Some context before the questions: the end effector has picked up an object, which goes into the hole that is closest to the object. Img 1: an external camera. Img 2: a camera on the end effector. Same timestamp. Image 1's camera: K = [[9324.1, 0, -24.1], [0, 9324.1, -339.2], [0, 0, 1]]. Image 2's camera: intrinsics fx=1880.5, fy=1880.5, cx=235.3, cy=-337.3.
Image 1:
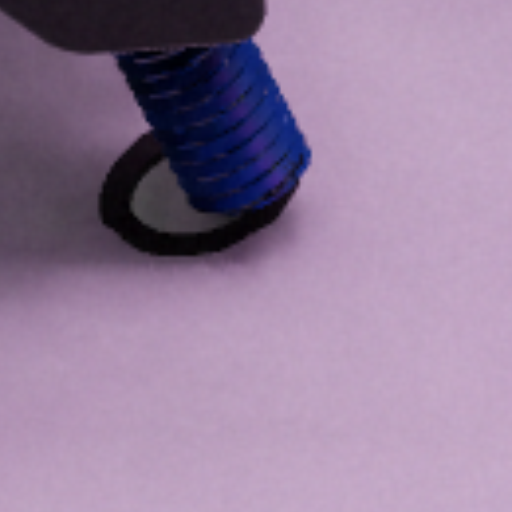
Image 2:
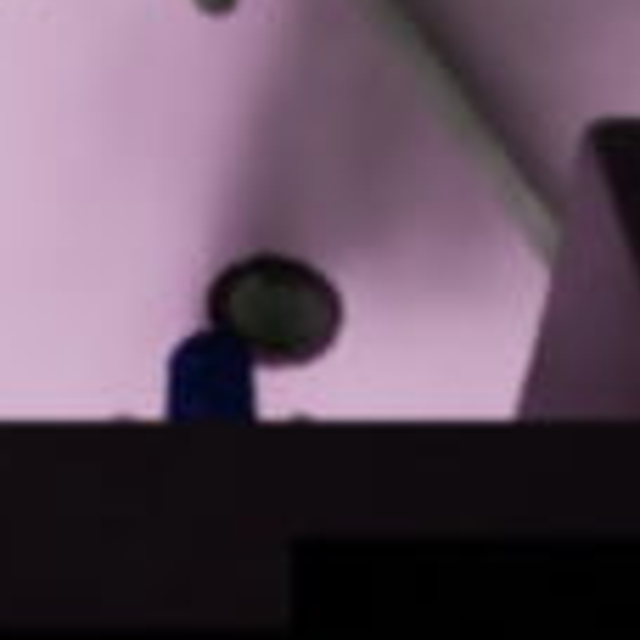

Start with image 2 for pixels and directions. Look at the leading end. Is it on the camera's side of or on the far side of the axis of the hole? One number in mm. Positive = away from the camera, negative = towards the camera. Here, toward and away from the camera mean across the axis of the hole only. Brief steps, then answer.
Image 2: leading end at (210,369), hole at (274,313)
Image 1: leading end at (251,178), hole at (199,184)
Let g be the gap along the axis, d the offset away from image 2's camera, and s the offset to the right in image 2
s ≈ -4.6 mm
In image 2 it looks 5.8 mm out along the axis: 0.61 g + 0.8 d + 0.02 s = 5.8
In image 1 it looks -0.5 mm out along the axis: 0.77 g - 0.17 d + 0.61 s = -0.5
Solving: g = 4.0 mm, d = 4.3 mm
Final answer: 4.3

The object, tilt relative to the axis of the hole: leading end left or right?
left

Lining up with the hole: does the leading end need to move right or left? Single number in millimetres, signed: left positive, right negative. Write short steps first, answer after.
Leading end at (210,369), hole at (274,313)
Gap along the axis ≈ 4.0 mm
Pushed straight in, it lands at (217,340)
Its miss has a component of 50.7 px left
Scale that way ≈ 10.96 px/mm
Offset = 50.7 / 10.96 = 4.6 mm
Final answer: -4.6

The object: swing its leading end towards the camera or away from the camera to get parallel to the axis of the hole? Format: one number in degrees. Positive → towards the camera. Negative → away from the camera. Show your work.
If it were straight, the object would be seen about 39° from end-on
It's seen about 28° from end-on
Its back end leans 39 - 28 = 11° towards the camera, so its leading end points away from the camera
Final answer: 11
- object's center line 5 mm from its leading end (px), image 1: (217,112)
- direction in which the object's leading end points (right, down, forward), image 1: [0.41, 0.80, 0.44]
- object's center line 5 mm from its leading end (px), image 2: (211,397)
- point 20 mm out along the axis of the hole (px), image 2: (246,467)
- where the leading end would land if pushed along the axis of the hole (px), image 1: (265,228)

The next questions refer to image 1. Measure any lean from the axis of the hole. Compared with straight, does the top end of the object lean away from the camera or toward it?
away
